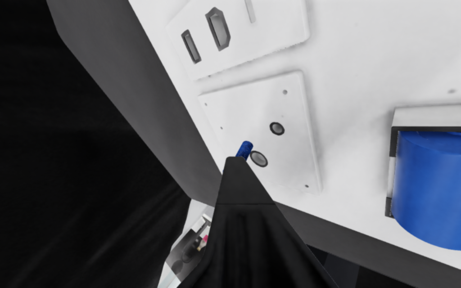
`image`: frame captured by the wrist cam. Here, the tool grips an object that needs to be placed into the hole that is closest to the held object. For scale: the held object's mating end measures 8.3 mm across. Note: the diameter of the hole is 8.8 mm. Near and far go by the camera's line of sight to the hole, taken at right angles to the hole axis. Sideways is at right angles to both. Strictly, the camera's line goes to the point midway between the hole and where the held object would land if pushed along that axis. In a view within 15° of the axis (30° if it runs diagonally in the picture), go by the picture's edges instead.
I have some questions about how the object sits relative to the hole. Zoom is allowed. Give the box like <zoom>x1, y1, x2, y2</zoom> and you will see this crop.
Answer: <zoom>210, 90, 310, 190</zoom>
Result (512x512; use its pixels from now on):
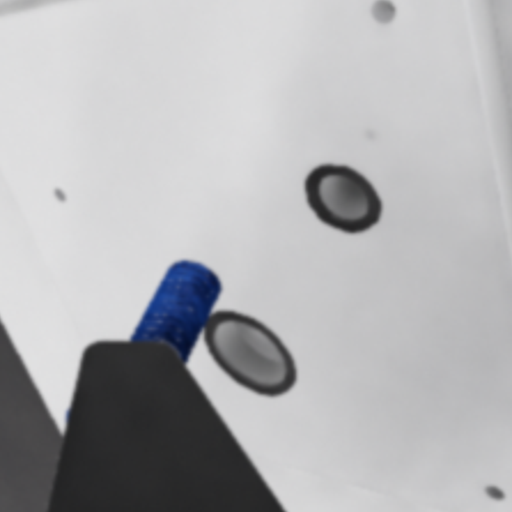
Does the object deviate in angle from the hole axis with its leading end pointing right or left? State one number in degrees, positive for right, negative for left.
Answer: -13
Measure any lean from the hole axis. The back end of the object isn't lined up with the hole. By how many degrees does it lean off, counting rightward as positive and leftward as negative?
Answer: +13°
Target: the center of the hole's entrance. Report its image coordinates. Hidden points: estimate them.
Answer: (341, 199)
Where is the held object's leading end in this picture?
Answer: (195, 279)
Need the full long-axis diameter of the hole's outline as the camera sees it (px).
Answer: 56 px
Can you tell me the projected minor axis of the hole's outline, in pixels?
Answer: 41 px
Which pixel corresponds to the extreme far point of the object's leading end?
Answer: (183, 292)
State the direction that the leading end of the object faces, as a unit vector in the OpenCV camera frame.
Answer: [0.44, -0.70, 0.57]
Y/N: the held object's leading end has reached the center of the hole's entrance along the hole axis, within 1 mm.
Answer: No
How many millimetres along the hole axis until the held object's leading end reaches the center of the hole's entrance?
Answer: 29 mm
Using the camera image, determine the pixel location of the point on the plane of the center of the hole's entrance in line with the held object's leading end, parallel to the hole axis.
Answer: (296, 174)
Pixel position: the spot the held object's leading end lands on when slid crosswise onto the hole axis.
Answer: (243, 309)
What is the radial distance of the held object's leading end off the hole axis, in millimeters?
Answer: 8 mm
